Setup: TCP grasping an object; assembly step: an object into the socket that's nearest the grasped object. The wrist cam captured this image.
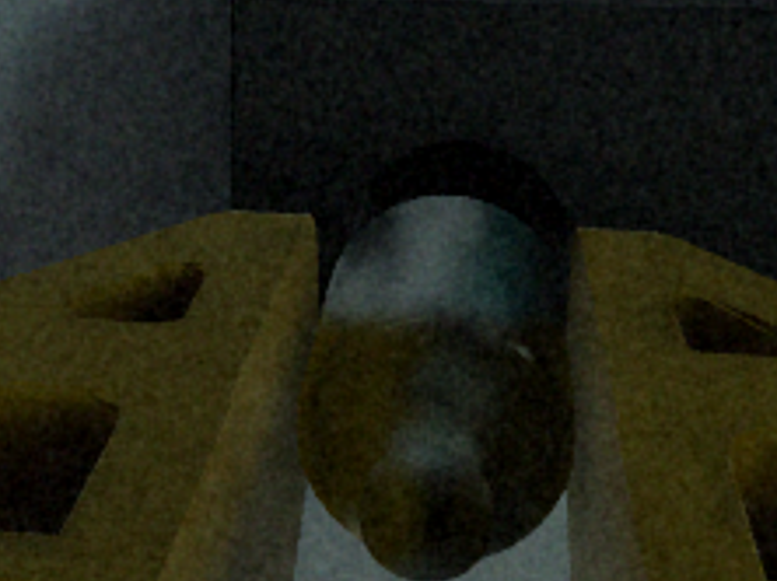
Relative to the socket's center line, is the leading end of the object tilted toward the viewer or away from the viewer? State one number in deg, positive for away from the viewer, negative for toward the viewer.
-5
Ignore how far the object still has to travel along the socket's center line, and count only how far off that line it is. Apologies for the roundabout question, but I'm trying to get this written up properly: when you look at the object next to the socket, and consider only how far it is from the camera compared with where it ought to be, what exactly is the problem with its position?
It's too close to the camera
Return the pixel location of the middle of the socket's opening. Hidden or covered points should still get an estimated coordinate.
x=460, y=246
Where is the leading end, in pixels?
x=449, y=306
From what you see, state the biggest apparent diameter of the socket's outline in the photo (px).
218
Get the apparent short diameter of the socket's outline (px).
210
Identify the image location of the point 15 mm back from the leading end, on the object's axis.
x=434, y=440
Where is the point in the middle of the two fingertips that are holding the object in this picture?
x=442, y=299
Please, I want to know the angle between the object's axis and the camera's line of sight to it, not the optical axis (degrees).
26
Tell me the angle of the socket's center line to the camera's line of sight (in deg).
19
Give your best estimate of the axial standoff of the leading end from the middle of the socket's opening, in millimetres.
17.6
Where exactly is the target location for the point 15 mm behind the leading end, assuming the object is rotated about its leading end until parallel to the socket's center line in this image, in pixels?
x=439, y=417
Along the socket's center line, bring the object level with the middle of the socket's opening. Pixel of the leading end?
x=457, y=210
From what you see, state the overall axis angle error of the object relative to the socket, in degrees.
5
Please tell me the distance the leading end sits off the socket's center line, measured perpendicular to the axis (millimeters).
2.6
